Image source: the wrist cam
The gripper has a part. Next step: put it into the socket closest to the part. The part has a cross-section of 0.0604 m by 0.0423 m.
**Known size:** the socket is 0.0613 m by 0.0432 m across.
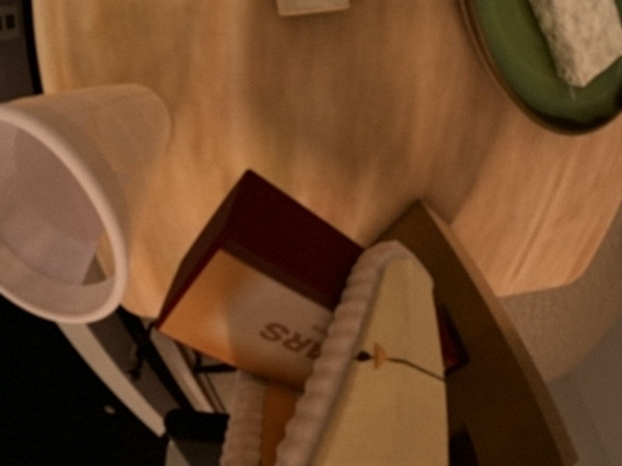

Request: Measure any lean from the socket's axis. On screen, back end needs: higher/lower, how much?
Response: Lower, 3°
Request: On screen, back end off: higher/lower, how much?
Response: Higher, 3°
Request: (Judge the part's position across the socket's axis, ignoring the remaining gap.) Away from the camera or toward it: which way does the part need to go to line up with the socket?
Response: away
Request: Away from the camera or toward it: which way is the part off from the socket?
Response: toward
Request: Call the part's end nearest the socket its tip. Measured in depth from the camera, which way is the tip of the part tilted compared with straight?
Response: Toward the camera
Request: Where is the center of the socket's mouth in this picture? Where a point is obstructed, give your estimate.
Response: [416, 357]
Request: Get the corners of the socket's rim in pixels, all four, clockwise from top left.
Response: [373, 353], [444, 302], [470, 361], [387, 409]
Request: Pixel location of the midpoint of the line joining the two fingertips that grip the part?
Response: [326, 320]
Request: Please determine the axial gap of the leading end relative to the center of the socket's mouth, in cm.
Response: 2.37 cm
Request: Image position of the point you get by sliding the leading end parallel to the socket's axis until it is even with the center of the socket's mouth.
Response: [425, 365]
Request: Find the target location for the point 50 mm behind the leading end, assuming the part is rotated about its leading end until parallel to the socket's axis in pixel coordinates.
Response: [333, 331]
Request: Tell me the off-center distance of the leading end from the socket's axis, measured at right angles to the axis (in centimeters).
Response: 0.89 cm
